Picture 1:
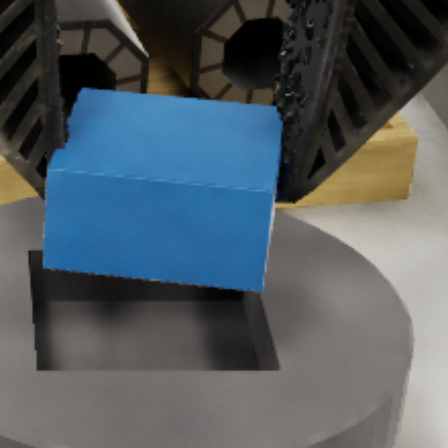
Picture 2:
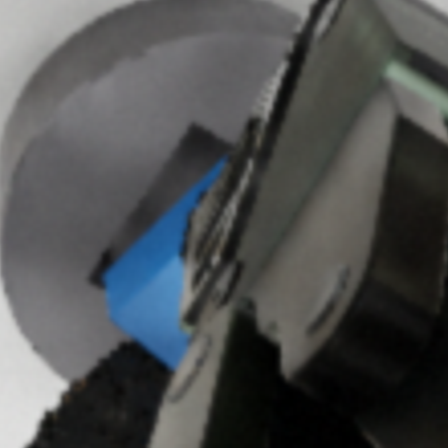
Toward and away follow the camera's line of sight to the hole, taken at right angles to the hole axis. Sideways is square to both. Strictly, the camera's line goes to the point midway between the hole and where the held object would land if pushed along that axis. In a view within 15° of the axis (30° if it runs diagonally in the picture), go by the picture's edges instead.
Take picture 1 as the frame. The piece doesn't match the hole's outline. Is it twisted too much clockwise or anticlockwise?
clockwise

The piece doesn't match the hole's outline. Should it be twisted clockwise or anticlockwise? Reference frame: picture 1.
anticlockwise

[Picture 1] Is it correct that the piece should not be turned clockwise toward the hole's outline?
Yes

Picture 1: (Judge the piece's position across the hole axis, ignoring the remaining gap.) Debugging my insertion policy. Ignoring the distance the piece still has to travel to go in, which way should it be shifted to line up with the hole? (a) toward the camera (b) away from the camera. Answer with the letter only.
a

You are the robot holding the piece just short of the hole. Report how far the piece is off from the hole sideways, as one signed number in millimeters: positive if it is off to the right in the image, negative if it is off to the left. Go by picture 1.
+1.2 mm

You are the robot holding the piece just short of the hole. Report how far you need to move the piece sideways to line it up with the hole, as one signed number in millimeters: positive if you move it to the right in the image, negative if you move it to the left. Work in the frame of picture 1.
-1.2 mm

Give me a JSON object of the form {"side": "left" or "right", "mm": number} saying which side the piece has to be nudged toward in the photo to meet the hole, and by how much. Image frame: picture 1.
{"side": "left", "mm": 1.2}

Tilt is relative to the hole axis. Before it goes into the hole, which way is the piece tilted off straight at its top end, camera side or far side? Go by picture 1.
Far side

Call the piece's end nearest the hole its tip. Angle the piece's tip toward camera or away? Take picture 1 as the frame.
away

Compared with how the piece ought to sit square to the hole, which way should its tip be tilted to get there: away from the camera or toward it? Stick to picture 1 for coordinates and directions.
Away from the camera
